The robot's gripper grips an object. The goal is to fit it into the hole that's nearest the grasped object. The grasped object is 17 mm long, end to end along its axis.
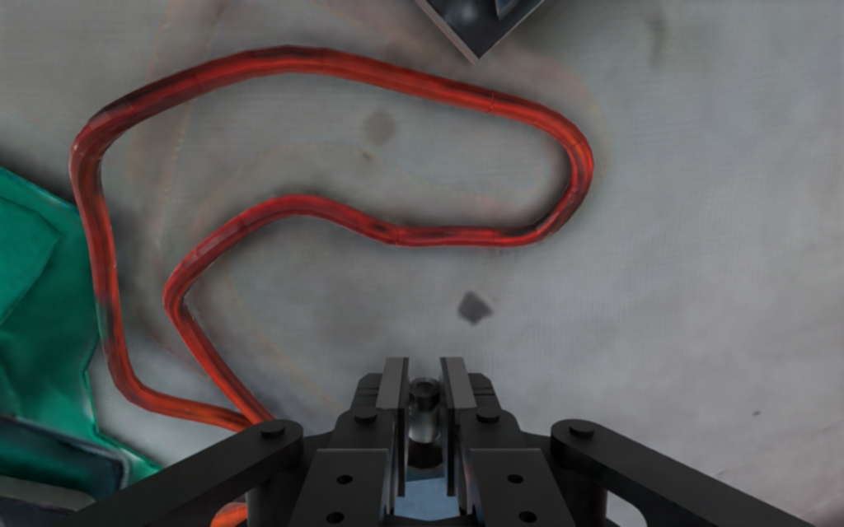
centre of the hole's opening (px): (423, 451)
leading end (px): (424, 435)
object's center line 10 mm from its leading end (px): (424, 407)
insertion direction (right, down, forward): [0.00, 0.94, 0.34]
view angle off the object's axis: 51°
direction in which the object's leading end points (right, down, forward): [0.00, 0.94, 0.35]
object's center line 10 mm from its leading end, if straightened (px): (424, 407)
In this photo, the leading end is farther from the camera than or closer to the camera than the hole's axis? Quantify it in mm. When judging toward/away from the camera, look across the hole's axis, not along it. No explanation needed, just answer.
5.5 mm farther
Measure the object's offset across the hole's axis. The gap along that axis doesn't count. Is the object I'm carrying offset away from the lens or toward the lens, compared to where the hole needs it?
It's offset away from the lens.
